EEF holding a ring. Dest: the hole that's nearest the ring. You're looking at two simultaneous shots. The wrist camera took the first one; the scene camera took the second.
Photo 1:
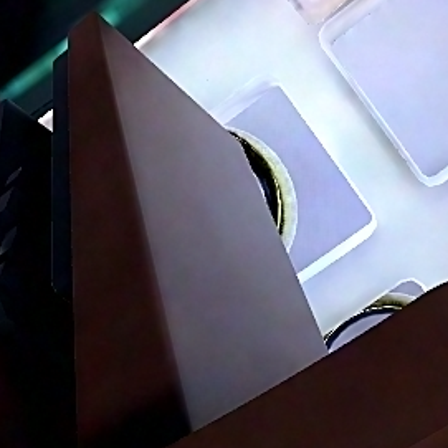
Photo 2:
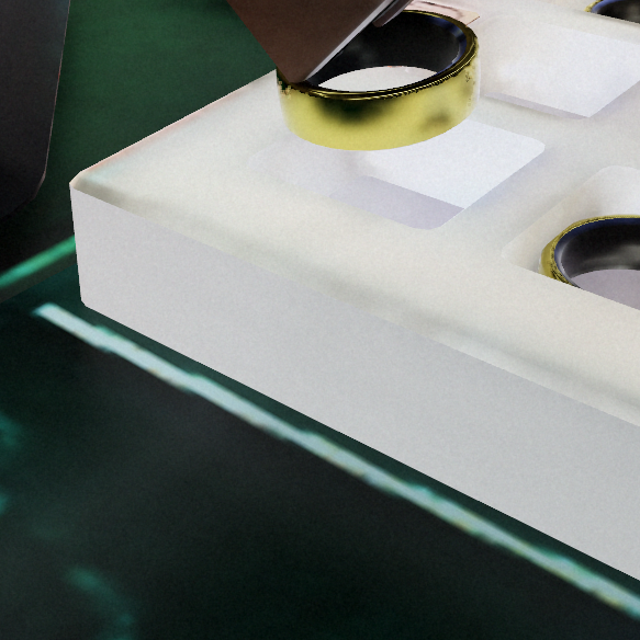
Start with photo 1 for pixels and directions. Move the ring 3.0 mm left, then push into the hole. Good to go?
Not yet. That move goes the wrong way. Tilt the ring's tail end 7° right, pivoting on its leading end. Shift the ring 3.0 mm right. Then slide it straight in.
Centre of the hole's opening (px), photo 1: (247, 202)
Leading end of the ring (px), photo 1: (214, 211)
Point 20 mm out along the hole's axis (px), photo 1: (215, 212)
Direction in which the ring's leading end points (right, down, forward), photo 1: [0.46, 0.07, 0.89]
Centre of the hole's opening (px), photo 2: (395, 154)
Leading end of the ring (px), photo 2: (378, 105)
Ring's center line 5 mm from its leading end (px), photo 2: (376, 66)
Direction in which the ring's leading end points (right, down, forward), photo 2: [0.17, 0.76, 0.63]
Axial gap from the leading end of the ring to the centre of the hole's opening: 7.3 mm
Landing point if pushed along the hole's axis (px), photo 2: (374, 160)
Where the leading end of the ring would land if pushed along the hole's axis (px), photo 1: (226, 208)
